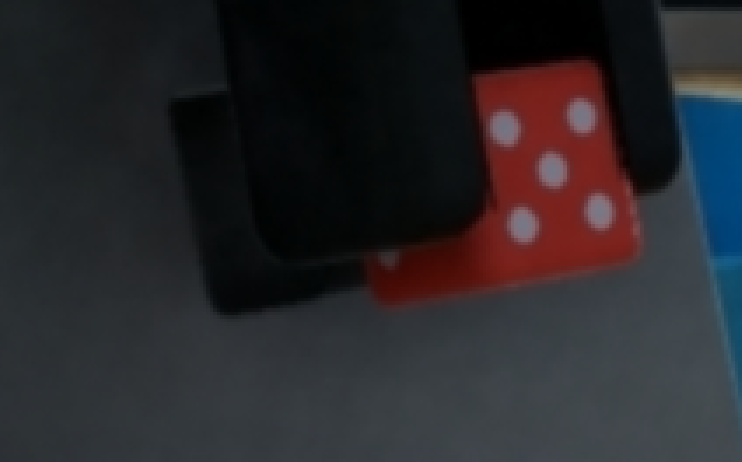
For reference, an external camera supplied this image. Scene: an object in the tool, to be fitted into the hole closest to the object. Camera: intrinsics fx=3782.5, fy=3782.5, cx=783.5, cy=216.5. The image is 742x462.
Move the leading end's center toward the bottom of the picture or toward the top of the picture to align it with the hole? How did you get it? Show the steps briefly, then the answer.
Leading end at x=430, y=196, hole at x=283, y=188
Gap along the axis ≈ 18.8 mm
Pushed straight in, it lands at x=289, y=229
Its miss has a component of 41.0 px toward the bottom of the picture
Scale that way ≈ 12.77 px/mm
Offset = 41.0 / 12.77 = 3.2 mm
Answer: up
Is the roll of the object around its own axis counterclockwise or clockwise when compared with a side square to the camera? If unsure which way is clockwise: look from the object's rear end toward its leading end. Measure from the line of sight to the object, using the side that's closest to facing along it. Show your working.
Across its leading end, its midline runs from x=412, y=96 to x=449, y=296
Square to the camera, that would run from x=409, y=96 to x=452, y=295
So it's rolled about 2° clockwise
Answer: clockwise
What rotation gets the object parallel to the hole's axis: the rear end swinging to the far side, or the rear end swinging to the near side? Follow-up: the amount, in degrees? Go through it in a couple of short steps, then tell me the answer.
If it were straight, the object would be seen about 37° from end-on
It's seen about 36° from end-on
Its rear end leans 37 - 36 = 1° to the near side, so its leading end points to the far side
Answer: 1° to the far side
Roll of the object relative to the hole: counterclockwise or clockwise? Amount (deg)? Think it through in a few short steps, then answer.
Across its leading end, its midline runs from x=412, y=96 to x=449, y=296
Matched to the hole, that would run from x=410, y=96 to x=451, y=295
So it's rolled about 1° clockwise
Answer: 1° clockwise
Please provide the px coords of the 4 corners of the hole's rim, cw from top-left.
x=164, y=92, x=350, y=62, x=396, y=281, x=212, y=320
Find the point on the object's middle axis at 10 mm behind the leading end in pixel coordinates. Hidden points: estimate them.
x=509, y=179
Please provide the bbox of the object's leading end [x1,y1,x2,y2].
[328, 84, 529, 311]
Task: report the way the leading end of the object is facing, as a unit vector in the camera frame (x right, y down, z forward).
[-0.64, 0.12, 0.76]
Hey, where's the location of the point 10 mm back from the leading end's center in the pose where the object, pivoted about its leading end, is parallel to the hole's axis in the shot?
x=512, y=176
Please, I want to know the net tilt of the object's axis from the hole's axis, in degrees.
2
